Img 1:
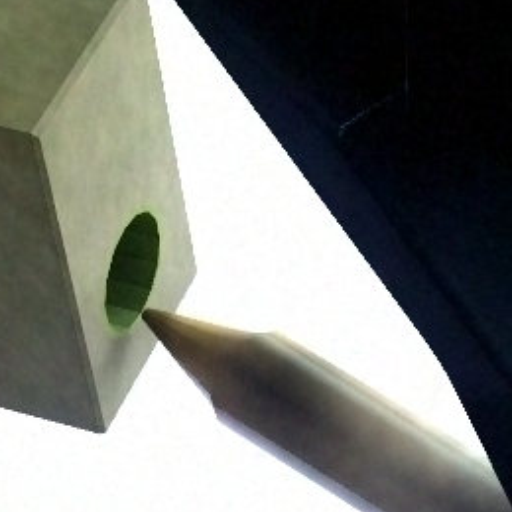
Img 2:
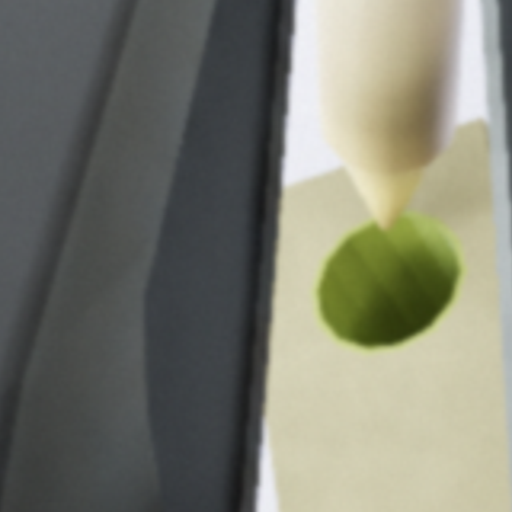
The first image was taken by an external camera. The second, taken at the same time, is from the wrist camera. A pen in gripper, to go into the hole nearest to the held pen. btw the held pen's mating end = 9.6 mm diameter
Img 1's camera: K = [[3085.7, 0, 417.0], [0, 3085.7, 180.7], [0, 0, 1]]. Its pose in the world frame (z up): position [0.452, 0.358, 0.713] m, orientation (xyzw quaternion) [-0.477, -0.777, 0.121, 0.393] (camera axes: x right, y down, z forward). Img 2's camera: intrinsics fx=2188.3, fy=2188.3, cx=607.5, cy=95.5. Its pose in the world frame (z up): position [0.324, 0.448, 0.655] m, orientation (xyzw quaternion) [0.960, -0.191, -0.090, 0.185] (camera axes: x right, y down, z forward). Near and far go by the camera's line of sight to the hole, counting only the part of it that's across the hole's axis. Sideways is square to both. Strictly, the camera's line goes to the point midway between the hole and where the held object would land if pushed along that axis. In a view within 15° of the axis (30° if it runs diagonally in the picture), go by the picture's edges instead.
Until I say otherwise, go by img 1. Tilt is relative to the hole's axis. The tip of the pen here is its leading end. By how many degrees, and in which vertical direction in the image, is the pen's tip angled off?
14° up

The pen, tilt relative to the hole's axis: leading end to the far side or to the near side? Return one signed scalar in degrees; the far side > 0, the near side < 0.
15

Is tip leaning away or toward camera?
away

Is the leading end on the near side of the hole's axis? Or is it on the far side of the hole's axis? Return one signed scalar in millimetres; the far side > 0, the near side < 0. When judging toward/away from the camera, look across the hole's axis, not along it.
2.6

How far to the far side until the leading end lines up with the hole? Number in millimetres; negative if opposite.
-2.6
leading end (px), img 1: (146, 313)
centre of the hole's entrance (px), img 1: (132, 271)
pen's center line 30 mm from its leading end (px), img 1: (396, 467)
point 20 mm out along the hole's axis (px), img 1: (342, 323)
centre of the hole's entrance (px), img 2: (388, 281)
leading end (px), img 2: (386, 223)
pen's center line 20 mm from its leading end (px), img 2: (388, 57)
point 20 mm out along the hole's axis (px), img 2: (283, 133)
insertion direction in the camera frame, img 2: [0.26, 0.55, 0.79]
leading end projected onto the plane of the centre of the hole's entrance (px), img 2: (392, 231)
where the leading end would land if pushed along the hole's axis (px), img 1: (134, 310)

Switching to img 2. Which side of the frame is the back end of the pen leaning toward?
Right

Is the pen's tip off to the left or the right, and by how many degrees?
The left, 18°

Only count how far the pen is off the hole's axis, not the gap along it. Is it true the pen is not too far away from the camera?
No

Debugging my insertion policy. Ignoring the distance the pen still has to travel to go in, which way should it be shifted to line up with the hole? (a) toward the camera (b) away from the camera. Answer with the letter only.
a
